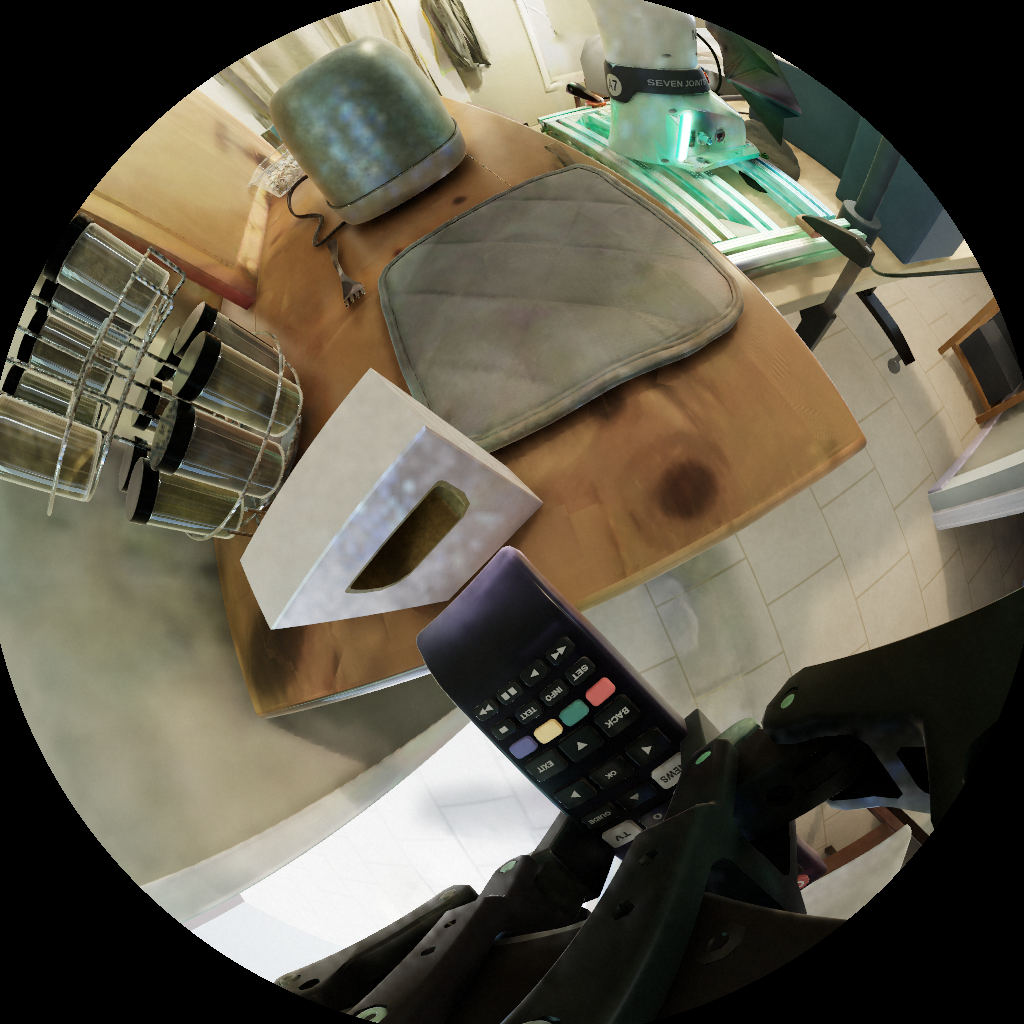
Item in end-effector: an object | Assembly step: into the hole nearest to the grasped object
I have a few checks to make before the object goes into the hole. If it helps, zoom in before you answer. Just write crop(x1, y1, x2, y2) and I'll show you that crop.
crop(130, 330, 700, 900)
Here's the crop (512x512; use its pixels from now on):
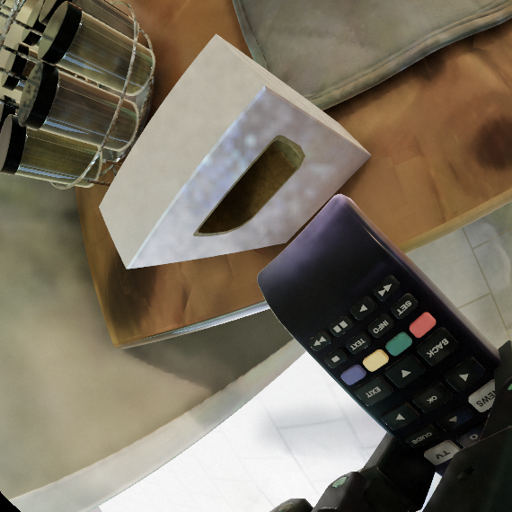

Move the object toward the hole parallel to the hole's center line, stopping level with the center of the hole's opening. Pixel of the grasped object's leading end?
[263, 188]

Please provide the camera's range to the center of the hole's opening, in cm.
11.8 cm

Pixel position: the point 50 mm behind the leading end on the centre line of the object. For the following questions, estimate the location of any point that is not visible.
[399, 343]

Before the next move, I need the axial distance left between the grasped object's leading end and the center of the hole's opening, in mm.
22.1 mm

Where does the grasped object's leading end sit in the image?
[300, 234]

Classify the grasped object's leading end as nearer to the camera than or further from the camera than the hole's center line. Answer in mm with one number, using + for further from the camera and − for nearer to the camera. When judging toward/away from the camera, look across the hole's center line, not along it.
2.1

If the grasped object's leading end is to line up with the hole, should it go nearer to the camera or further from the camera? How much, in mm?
nearer, 2.1 mm

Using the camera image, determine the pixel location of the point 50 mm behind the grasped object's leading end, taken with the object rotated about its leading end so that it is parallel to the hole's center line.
[399, 343]

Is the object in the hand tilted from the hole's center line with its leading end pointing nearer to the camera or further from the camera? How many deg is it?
0°

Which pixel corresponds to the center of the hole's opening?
[254, 192]
